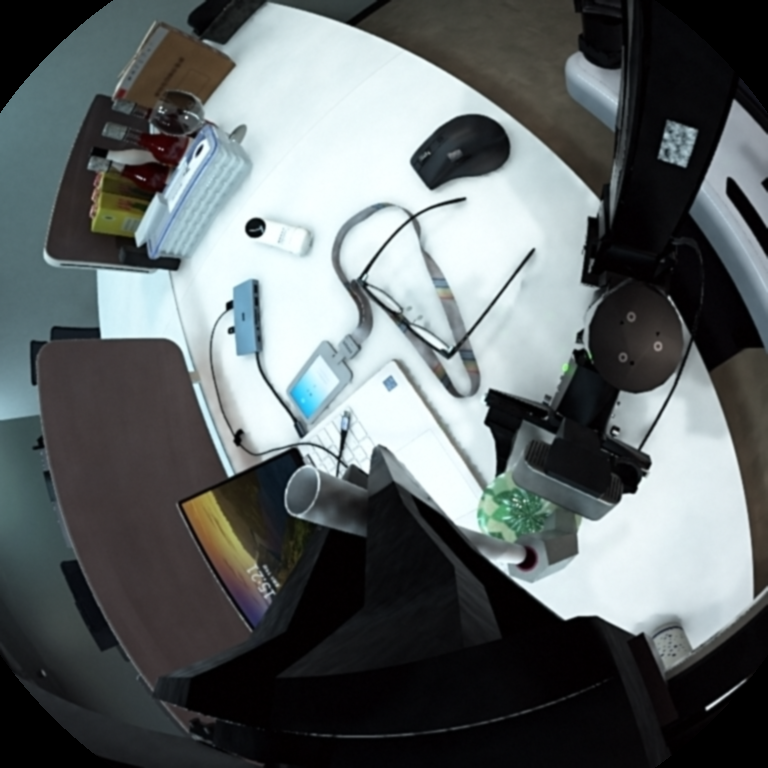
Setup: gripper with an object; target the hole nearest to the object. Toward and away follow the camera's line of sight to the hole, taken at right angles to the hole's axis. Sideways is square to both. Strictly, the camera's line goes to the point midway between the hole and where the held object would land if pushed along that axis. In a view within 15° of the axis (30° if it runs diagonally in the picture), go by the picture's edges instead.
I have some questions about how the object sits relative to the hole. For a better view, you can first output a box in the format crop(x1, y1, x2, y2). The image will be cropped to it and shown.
crop(460, 500, 560, 600)
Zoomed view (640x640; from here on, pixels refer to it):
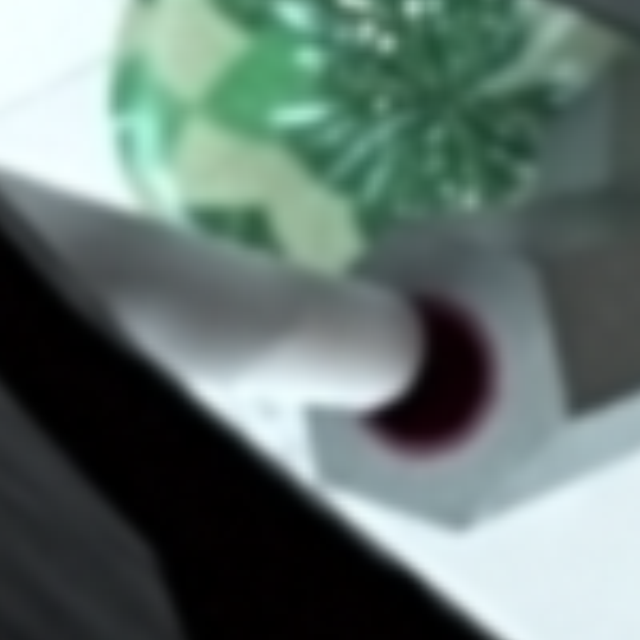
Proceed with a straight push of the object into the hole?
Not yet. Tilt the object's back end 6 deg toward the bottom of the picture and 14 deg further from the camera, pivoting on its leading end. Shift the object 4 mm toward the bottom of the picture and 3 mm nearer to the camera. Then push it straight in.
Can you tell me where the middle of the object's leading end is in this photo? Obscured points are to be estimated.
x=365, y=347
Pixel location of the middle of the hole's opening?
x=423, y=377
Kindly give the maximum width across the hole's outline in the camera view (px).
136 px
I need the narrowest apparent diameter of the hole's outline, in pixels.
123 px
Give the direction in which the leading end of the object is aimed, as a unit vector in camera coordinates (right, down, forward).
[0.61, 0.50, 0.62]
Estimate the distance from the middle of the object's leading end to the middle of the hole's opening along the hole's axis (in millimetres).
4 mm
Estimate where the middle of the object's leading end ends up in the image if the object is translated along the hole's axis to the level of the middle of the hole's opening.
x=384, y=342
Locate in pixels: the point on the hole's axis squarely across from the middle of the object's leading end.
x=404, y=382
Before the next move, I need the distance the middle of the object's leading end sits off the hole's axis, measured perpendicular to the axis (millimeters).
5 mm
